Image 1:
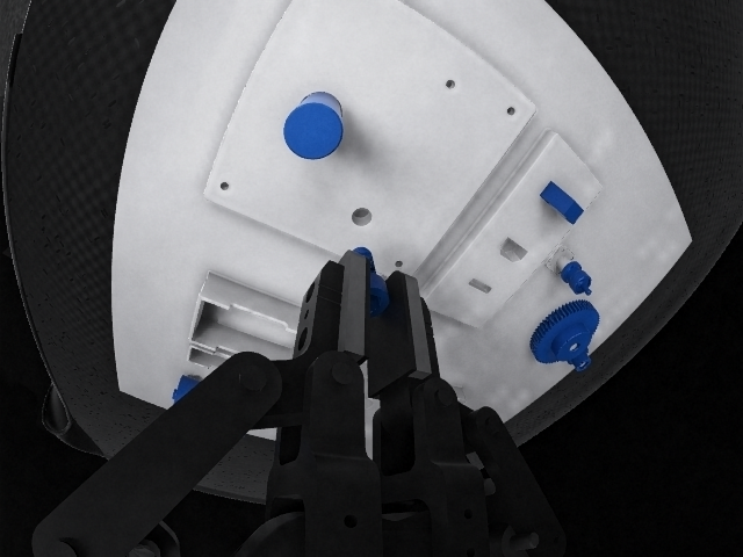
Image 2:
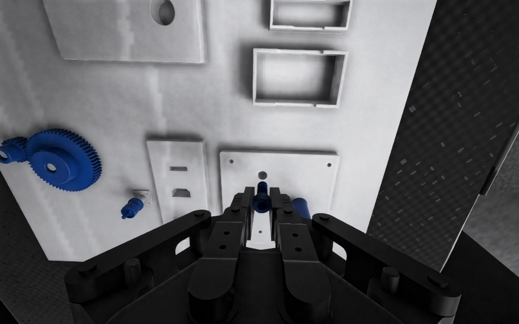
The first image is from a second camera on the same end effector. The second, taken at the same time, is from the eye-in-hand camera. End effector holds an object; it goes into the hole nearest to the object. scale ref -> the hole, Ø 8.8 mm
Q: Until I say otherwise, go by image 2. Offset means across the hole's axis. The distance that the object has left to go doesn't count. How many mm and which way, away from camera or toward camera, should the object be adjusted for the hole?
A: 4.4 mm away from the camera.
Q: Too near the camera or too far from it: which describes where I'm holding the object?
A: Too near the camera.
